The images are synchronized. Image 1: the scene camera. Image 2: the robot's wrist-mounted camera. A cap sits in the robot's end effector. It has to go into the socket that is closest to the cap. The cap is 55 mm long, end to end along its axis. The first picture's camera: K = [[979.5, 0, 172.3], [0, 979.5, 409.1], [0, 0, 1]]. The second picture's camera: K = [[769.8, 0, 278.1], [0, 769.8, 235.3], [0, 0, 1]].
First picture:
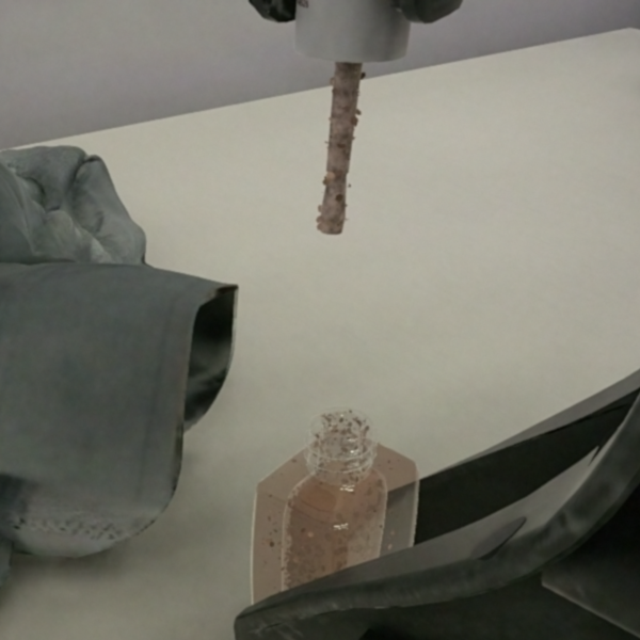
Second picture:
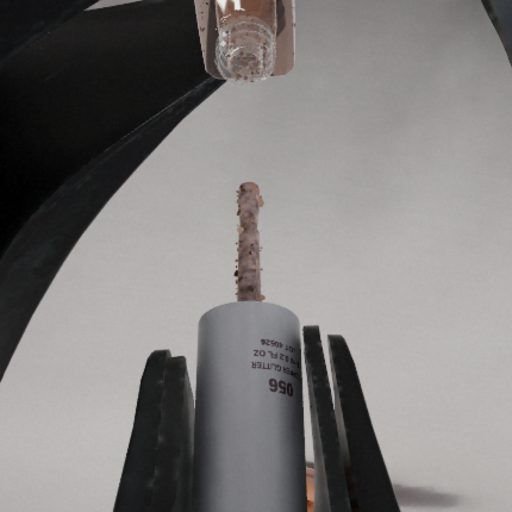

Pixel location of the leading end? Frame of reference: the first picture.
(329, 234)

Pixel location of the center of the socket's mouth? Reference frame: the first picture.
(342, 422)

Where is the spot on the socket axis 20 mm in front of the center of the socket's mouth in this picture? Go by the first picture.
(349, 314)

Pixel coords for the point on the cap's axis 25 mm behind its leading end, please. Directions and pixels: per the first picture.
(347, 52)

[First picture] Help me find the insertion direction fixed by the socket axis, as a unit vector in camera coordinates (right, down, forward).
[0.04, 0.84, 0.54]

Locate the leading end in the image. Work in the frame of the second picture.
(249, 184)

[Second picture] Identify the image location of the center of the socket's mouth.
(245, 67)

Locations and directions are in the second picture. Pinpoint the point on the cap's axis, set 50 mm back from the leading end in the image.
(250, 500)

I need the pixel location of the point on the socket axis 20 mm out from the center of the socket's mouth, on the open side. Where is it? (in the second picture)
(245, 142)

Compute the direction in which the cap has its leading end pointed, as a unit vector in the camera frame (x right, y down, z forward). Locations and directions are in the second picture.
[-0.02, -0.84, 0.54]

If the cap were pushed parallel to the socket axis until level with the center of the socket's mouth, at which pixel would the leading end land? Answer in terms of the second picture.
(248, 44)

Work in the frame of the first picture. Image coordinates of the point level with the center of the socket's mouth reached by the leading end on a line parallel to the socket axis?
(318, 434)

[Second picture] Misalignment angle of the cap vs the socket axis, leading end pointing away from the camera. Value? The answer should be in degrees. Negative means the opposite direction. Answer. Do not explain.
-4

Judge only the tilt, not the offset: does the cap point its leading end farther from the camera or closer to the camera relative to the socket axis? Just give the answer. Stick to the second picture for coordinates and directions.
closer

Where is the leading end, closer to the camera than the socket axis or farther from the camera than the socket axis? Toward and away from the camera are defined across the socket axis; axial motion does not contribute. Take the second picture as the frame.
closer

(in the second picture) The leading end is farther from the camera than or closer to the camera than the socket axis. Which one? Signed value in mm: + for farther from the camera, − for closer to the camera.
-5.4

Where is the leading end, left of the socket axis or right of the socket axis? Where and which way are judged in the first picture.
left
